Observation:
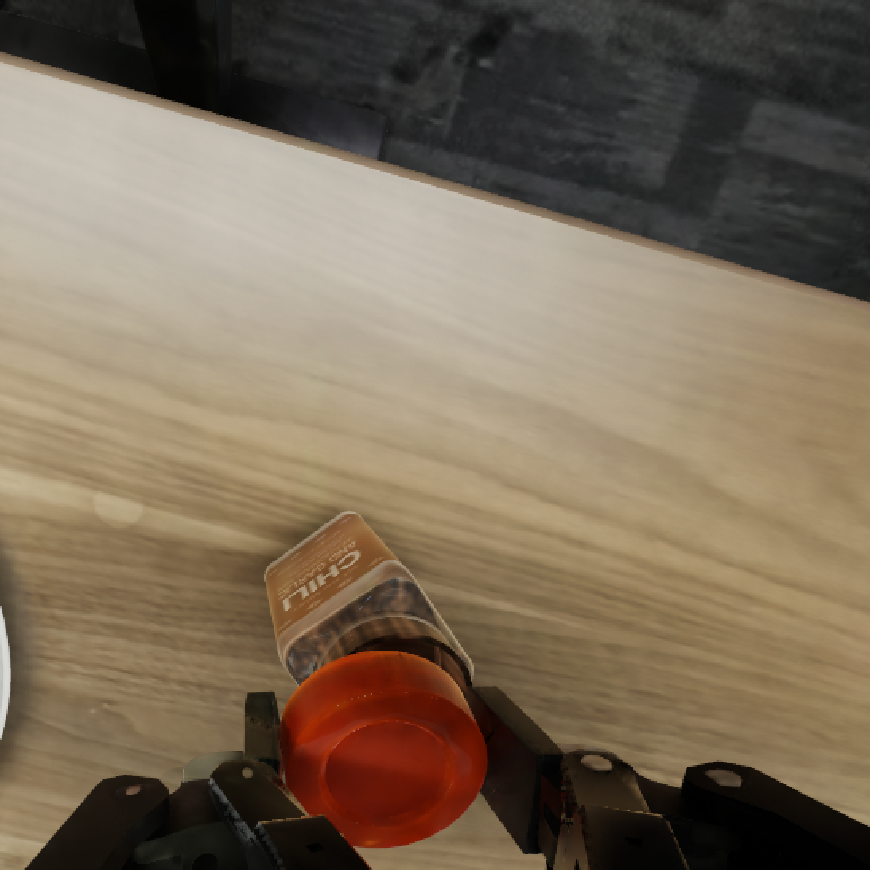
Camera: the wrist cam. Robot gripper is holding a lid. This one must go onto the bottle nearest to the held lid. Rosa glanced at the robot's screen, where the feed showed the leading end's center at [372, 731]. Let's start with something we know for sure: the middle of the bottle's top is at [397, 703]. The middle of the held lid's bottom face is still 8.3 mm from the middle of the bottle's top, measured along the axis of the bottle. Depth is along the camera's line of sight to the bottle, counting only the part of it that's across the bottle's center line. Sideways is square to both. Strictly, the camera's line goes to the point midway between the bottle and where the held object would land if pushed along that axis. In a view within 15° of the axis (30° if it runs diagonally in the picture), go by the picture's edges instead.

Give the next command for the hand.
Tilt the lid's rear end 4° right and 5° towards the camera, pivoting on its leading end. Shift the lid 0.81 cm right. Then guide it straight on.
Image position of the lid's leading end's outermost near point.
[337, 658]
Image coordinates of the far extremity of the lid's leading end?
[404, 797]
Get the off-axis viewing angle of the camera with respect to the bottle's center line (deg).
30°
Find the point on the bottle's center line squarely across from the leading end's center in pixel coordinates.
[405, 719]
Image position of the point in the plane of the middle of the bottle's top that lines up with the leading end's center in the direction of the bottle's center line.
[366, 715]
